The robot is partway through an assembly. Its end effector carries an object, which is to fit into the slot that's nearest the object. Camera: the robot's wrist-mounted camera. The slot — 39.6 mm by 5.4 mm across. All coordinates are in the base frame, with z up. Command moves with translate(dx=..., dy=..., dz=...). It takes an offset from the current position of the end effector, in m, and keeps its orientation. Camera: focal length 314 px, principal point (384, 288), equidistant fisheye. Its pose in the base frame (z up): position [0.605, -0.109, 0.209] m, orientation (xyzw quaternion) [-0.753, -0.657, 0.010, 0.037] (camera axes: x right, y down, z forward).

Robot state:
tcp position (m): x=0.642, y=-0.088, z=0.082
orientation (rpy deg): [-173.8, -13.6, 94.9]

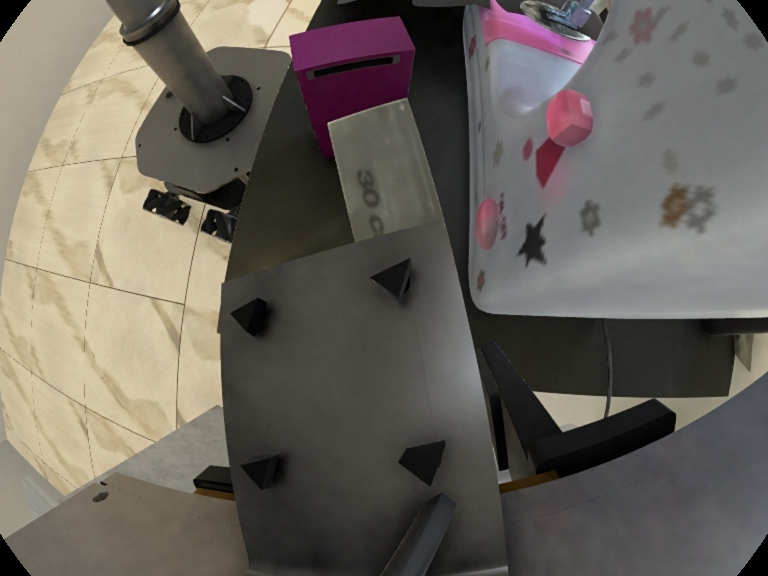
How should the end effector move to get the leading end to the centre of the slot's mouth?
translate(dx=-0.032, dy=-0.003, dz=-0.004)
